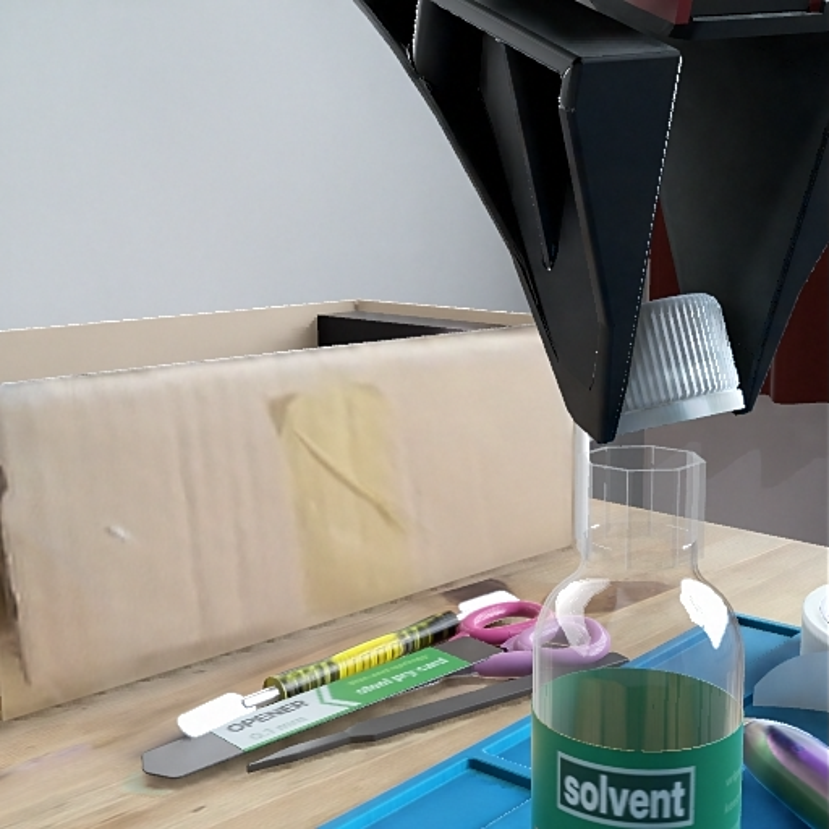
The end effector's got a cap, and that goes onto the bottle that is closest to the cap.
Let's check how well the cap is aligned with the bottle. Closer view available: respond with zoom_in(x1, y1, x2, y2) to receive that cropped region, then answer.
zoom_in(499, 170, 829, 500)
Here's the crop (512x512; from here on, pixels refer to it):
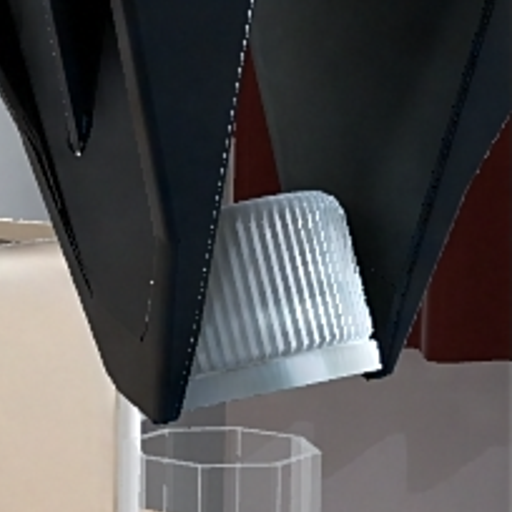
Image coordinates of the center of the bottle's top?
(220, 446)
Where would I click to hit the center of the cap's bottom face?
(259, 394)
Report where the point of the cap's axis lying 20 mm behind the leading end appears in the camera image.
(225, 246)
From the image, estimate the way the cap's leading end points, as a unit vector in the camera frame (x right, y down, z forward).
[0.21, 0.98, -0.05]
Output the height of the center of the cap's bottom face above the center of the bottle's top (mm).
8 mm
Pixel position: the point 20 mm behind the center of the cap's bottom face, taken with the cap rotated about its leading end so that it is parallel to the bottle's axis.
(262, 243)
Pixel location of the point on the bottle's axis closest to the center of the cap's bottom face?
(221, 389)
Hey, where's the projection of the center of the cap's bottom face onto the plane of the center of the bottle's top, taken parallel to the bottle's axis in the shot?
(257, 452)
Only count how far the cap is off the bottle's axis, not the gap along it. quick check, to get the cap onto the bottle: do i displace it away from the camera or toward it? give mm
away from the camera, 4 mm
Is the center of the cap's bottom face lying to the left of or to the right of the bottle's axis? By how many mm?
Right, 5 mm
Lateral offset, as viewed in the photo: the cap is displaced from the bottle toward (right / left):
Right
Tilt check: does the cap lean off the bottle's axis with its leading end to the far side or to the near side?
Near side
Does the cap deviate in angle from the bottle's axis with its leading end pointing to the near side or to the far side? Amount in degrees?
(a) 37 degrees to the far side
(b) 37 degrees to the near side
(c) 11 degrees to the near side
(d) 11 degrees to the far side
c
